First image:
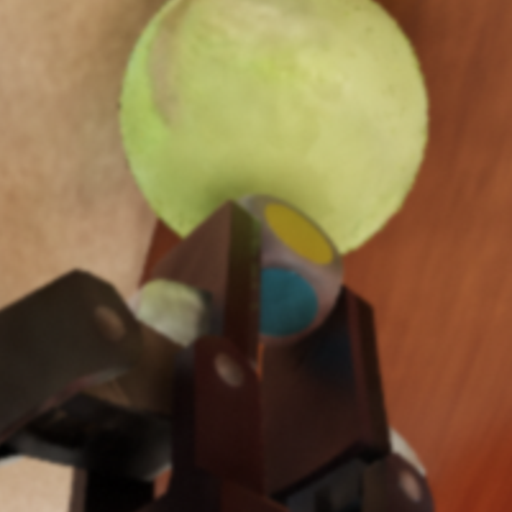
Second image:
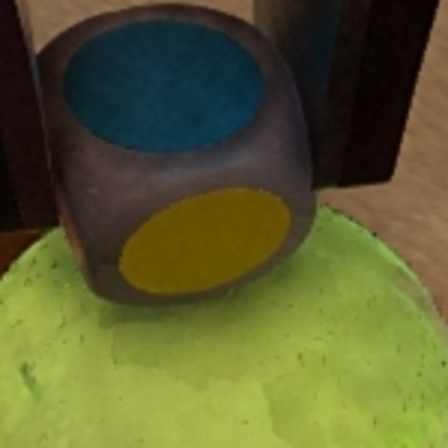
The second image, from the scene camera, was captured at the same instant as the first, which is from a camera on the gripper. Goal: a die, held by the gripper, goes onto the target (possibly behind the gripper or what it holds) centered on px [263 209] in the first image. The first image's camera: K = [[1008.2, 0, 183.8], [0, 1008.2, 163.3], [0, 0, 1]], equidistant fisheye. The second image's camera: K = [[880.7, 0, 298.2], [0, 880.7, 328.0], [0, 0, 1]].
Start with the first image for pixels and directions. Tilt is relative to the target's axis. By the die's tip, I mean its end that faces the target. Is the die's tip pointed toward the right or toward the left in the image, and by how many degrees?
Toward the left, 5°

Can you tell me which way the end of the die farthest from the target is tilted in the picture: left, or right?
Right

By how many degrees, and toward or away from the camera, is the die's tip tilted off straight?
6 degrees, away from the camera.

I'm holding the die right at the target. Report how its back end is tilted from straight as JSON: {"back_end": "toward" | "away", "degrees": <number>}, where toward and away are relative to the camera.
{"back_end": "toward", "degrees": 6}

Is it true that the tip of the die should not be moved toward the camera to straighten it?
No

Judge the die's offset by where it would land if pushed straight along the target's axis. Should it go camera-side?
Yes.

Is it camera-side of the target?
No.

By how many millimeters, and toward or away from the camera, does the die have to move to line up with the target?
4.7 mm toward the camera.
